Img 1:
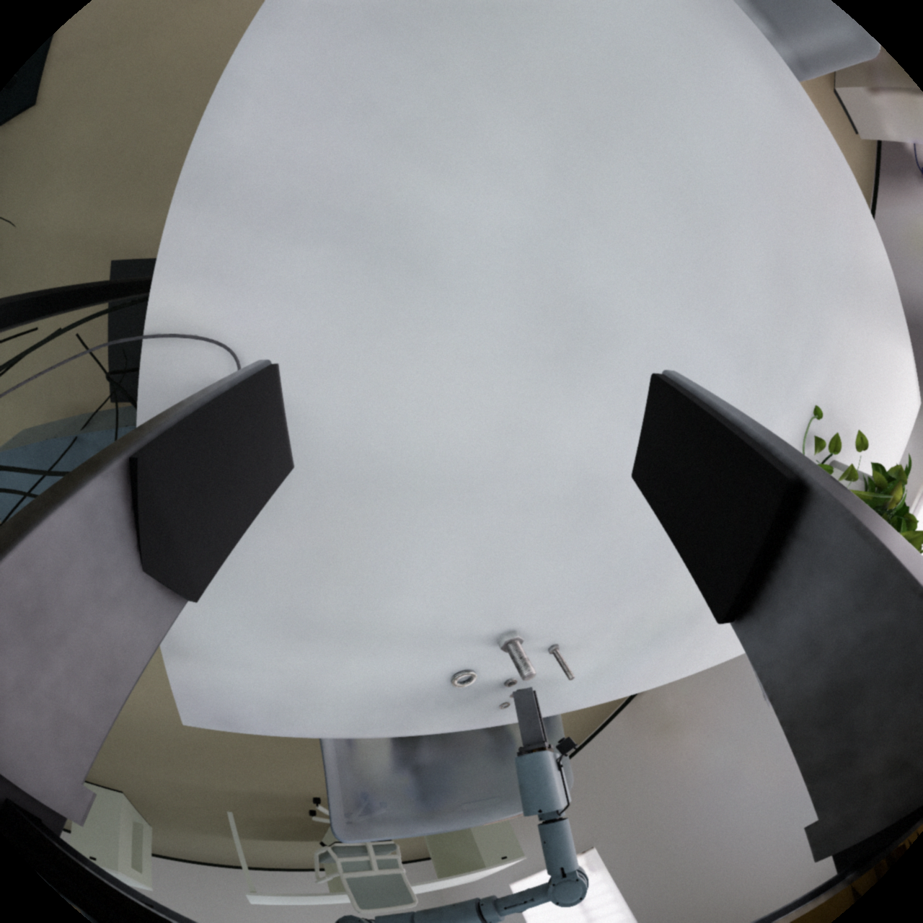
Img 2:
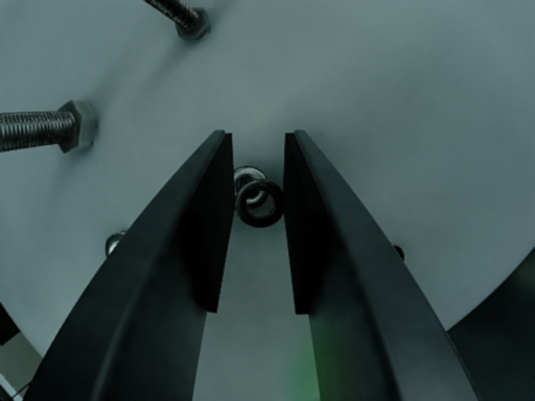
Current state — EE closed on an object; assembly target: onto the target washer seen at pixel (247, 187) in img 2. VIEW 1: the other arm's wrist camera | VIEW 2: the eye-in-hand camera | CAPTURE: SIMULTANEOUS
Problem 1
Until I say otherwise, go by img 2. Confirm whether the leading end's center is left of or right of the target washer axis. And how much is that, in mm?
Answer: Right, 8.5 mm
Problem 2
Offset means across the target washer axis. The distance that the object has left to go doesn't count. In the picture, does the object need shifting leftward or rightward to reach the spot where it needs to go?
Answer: It needs shifting leftward.
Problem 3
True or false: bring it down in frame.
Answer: False
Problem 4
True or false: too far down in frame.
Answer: True
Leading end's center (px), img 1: (515, 693)
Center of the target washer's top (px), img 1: (511, 683)
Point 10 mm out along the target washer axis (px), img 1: (514, 688)
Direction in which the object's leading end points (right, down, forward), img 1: [-0.37, -0.56, 0.74]
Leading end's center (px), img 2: (260, 202)
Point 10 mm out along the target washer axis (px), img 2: (241, 192)
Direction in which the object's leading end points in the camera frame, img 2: [-0.01, -0.25, 0.97]
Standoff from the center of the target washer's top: 14.5 mm
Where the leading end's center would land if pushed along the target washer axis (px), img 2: (266, 194)
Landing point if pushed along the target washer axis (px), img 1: (511, 686)
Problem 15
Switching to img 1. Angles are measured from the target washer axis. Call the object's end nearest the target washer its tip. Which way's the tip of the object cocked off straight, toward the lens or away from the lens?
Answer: Toward
